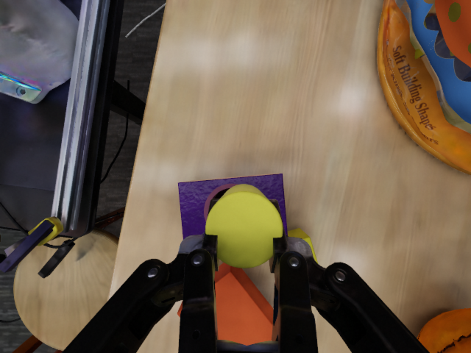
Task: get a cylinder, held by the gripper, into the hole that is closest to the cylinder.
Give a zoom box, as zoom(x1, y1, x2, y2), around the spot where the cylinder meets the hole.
zoom(150, 140, 290, 280)
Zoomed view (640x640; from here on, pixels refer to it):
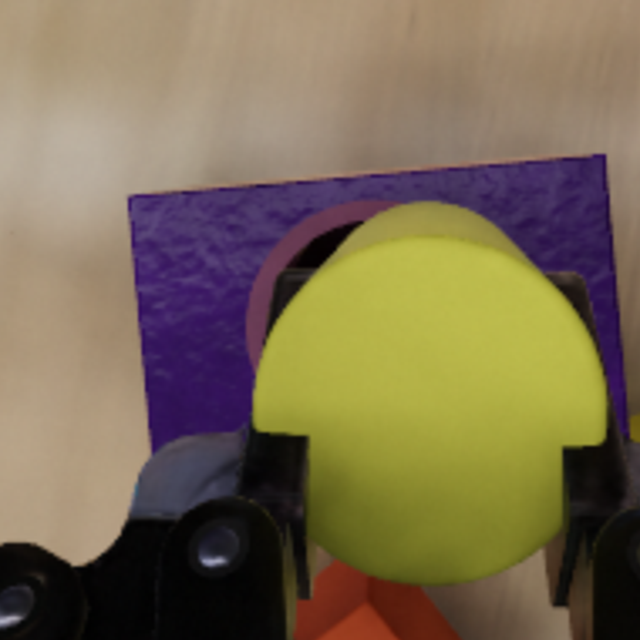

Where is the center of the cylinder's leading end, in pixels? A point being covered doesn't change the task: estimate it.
[428, 307]

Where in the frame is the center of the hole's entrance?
[375, 328]

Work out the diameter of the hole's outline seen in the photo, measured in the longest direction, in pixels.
218

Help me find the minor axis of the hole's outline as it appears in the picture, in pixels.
214

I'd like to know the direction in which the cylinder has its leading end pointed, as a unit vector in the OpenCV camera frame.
[0.03, -0.01, 1.00]

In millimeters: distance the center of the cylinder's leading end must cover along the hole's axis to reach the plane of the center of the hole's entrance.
Unclear from nearly end-on: about 0 to 14 mm. A look from the side would settle it.

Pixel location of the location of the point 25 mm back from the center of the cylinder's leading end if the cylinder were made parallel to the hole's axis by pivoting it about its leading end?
[430, 331]

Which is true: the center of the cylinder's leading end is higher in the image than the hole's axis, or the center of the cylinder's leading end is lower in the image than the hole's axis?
Higher

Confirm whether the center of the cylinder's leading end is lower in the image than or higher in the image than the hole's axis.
Higher

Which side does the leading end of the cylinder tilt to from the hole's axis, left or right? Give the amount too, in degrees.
1 degree right

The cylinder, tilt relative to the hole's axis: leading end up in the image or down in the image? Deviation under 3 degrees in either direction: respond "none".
none

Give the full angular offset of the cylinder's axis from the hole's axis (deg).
1
